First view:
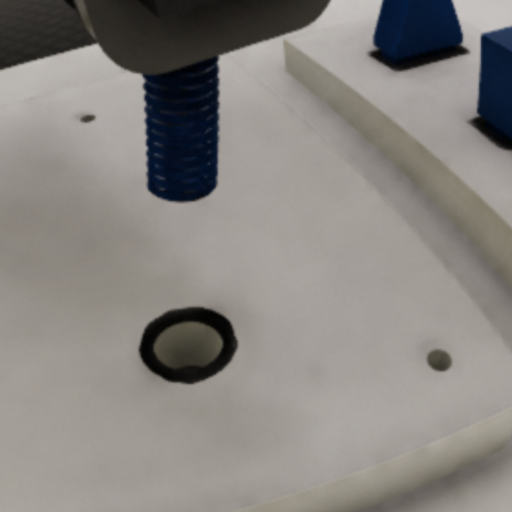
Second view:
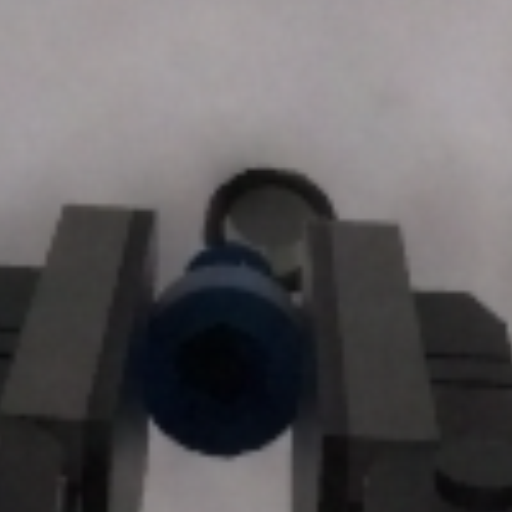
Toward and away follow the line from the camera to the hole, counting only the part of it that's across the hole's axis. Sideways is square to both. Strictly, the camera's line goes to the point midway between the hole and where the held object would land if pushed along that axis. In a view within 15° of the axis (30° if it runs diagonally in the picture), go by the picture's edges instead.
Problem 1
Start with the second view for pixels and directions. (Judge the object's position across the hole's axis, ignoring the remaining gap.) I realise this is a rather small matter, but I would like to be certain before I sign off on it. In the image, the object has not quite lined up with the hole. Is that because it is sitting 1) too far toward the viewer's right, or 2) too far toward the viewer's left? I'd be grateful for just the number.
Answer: 2
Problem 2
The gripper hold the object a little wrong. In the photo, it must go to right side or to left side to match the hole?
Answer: Right side
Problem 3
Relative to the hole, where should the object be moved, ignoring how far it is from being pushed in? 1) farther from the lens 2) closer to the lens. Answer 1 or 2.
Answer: 1
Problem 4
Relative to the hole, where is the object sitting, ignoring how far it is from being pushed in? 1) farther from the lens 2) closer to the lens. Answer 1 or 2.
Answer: 2
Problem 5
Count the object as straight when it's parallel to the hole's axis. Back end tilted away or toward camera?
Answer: toward
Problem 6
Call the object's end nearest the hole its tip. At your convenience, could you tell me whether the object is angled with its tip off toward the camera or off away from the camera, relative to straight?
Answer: Away
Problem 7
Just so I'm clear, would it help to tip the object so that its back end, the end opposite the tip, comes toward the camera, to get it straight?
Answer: No
